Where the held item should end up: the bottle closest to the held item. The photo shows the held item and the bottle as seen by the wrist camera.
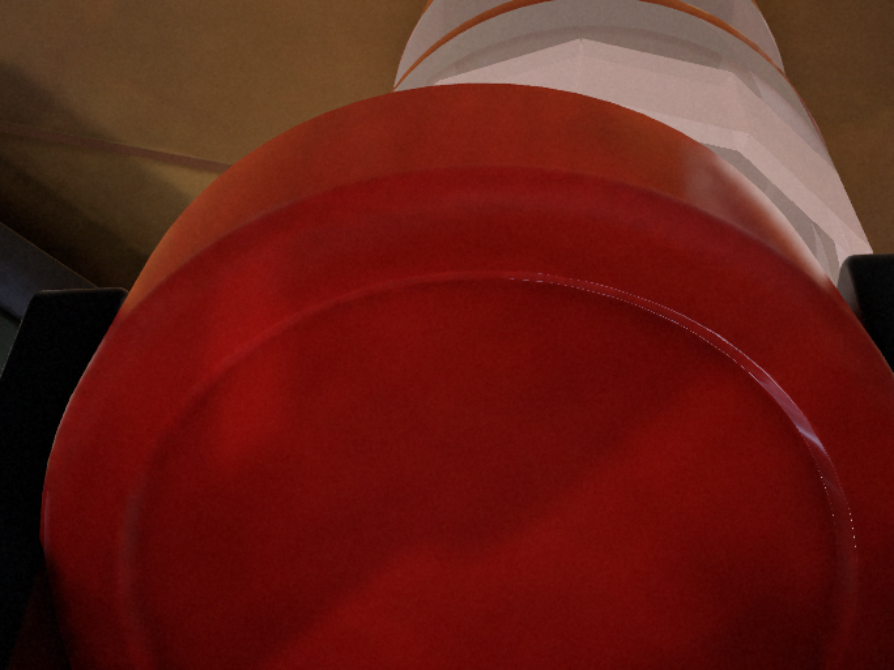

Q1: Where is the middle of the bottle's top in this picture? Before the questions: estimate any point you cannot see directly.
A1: x=578, y=388

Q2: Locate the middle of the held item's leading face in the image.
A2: x=473, y=439

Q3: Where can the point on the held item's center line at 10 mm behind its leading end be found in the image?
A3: x=475, y=516

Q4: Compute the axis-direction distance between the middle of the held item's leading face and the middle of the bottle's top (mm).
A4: 8.6 mm

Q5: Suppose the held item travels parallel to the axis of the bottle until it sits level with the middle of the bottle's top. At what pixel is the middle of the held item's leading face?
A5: x=484, y=380

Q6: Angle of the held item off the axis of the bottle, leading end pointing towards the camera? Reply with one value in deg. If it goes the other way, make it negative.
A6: -3

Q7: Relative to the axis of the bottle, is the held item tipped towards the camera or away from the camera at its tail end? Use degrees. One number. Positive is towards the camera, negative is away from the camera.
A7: 3

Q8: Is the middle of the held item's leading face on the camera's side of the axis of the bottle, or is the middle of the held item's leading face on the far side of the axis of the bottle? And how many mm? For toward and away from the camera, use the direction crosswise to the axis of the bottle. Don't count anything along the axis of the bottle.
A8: far side, 0.5 mm

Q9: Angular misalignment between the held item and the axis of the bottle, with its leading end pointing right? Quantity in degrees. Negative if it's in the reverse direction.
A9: -7

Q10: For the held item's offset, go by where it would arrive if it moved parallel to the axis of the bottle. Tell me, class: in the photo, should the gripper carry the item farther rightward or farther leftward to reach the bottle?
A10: It should carry it farther rightward.

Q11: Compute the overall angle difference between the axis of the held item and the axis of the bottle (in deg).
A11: 7 deg
